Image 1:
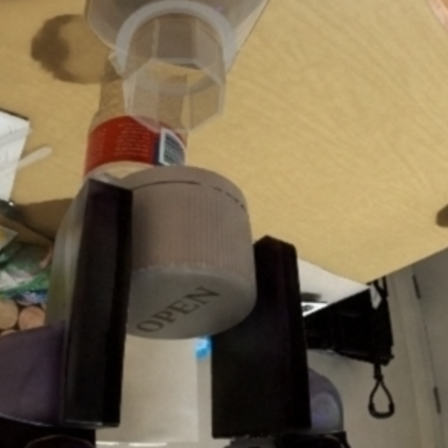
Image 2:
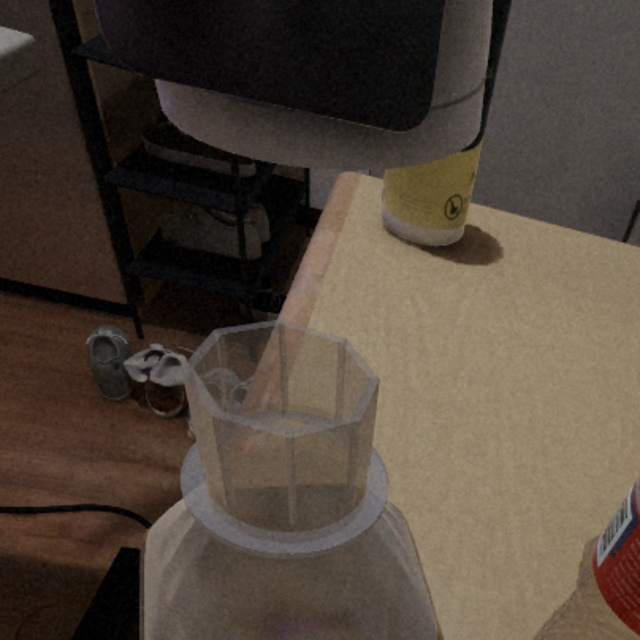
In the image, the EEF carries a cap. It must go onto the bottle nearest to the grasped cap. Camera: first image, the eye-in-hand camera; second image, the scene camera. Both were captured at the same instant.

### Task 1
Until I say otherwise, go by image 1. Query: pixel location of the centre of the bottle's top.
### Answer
(174, 98)

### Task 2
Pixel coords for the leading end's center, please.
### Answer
(172, 217)

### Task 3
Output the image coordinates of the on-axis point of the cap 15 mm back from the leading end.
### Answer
(174, 282)

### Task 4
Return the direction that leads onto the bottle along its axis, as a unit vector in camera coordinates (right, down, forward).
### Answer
[-0.01, -0.84, 0.55]

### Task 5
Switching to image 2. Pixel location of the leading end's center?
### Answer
(327, 107)

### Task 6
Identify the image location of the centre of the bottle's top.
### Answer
(285, 373)

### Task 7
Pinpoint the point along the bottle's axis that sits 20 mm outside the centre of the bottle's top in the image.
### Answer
(278, 216)

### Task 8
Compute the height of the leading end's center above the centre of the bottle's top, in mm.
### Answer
29.8

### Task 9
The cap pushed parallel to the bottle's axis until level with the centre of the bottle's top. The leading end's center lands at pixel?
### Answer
(323, 365)

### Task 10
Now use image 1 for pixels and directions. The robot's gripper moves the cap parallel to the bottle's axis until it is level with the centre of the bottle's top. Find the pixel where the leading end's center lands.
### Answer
(174, 115)

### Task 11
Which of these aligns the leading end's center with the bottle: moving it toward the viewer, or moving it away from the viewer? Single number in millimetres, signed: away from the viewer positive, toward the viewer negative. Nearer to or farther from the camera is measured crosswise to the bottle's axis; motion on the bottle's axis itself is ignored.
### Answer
-5.7

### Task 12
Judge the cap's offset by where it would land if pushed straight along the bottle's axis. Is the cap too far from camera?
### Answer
Yes

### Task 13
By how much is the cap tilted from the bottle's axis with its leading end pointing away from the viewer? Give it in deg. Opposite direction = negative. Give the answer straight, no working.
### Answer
6

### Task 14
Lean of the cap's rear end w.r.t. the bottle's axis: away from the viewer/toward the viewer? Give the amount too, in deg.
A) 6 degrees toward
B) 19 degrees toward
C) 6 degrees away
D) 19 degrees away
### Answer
A

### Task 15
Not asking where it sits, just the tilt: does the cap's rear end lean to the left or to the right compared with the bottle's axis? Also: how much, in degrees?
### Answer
2 degrees right

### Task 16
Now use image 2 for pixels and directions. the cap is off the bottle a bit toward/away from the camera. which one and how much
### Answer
away, 2.5 mm

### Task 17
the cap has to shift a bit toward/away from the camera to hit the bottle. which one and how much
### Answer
toward, 2.5 mm

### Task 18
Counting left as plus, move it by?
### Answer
5.1 mm

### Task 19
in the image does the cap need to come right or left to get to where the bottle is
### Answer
left
